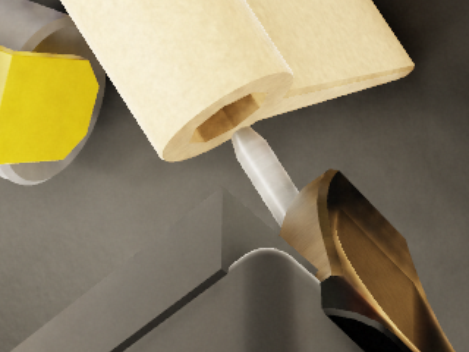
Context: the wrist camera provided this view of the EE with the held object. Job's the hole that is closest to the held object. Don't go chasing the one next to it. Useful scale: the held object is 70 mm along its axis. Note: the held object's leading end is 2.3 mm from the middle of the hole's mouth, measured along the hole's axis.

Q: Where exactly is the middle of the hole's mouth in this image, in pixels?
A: (228, 118)

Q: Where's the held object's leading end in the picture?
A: (239, 131)

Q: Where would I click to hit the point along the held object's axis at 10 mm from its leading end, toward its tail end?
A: (269, 177)

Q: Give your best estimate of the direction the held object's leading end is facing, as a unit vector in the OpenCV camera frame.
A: [-0.54, -0.84, 0.11]

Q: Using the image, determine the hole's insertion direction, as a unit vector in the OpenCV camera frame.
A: [-0.54, -0.84, 0.09]

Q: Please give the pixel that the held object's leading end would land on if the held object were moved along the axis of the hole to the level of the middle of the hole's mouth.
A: (232, 120)

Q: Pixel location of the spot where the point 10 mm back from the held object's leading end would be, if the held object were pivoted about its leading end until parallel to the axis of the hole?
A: (269, 177)

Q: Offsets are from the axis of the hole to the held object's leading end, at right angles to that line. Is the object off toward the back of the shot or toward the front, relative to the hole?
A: Toward the back

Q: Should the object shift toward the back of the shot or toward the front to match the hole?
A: Toward the front
